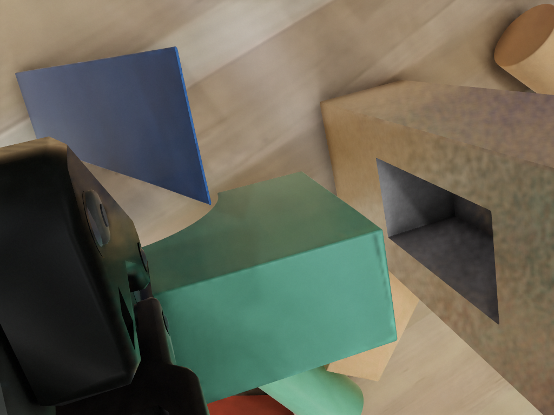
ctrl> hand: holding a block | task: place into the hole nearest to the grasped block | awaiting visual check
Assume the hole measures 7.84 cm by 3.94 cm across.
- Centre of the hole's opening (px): x=427, y=227
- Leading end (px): x=343, y=241
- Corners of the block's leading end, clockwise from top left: x=303, y=170, x=385, y=228, x=399, y=340, x=317, y=248
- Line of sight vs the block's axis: 73.5 degrees
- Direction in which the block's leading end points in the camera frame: [0.95, -0.26, 0.17]
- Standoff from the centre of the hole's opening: 34 mm
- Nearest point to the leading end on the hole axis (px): x=343, y=253
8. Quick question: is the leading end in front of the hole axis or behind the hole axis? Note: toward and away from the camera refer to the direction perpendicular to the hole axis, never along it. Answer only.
In front
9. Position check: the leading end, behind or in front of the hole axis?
In front
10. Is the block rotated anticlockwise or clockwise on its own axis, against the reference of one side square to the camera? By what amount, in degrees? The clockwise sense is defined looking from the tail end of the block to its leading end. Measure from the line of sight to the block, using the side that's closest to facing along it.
Clockwise, 25.8 degrees
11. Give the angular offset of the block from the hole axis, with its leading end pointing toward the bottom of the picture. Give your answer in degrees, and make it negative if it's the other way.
1.2
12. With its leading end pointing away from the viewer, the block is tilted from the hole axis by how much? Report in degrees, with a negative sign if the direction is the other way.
1.8
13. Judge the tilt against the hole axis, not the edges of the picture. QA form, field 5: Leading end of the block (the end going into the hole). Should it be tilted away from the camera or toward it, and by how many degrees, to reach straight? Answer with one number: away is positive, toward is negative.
-1.8°
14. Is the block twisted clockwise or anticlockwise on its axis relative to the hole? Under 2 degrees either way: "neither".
neither
